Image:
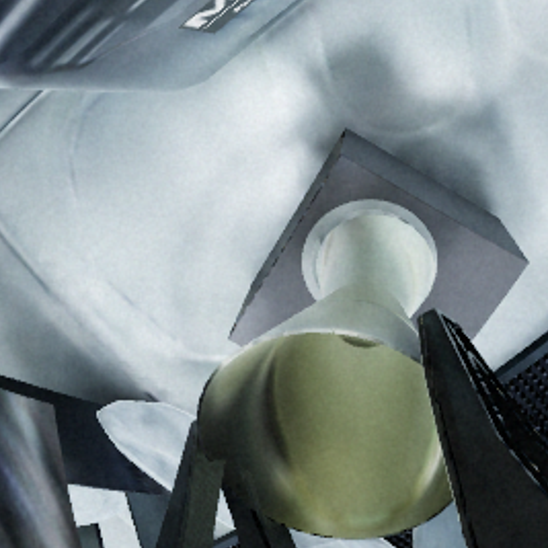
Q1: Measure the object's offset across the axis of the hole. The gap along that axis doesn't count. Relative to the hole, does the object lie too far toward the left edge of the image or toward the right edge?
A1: It lies too far toward the right edge.

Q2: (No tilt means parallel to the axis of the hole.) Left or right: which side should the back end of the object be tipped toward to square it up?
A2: Right

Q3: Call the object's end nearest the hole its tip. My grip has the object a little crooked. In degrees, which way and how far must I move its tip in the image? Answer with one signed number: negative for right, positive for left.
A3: 6°

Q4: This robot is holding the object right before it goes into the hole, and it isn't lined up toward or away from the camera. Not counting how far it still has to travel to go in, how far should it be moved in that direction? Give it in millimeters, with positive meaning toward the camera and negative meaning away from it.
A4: -7.2 mm

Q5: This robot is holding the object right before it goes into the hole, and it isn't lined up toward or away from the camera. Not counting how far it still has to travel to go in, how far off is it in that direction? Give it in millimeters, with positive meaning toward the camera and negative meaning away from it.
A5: +7.2 mm
